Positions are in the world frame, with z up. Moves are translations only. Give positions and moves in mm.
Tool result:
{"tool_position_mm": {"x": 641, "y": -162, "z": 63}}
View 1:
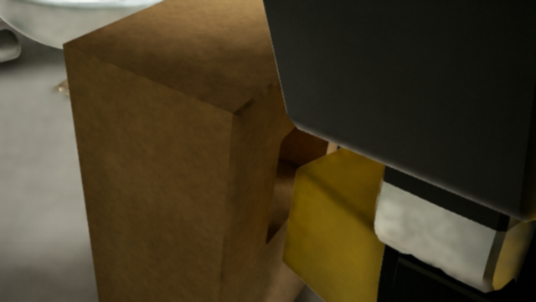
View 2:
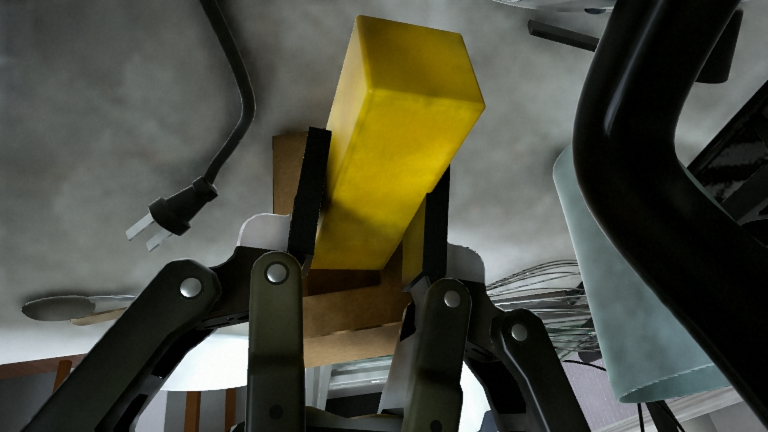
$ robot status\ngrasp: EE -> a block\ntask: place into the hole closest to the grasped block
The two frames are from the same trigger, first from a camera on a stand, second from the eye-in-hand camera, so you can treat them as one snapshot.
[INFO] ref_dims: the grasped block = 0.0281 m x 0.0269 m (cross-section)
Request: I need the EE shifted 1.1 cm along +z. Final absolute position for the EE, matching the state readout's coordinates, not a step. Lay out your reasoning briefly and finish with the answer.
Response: Now at {"x": 641, "y": -162, "z": 63}
Move by {"x": 0, "y": 0, "z": 11}
x: 641 + 0 = 641
y: -162 + 0 = -162
z: 63 + 11 = 74
=> {"x": 641, "y": -162, "z": 74}
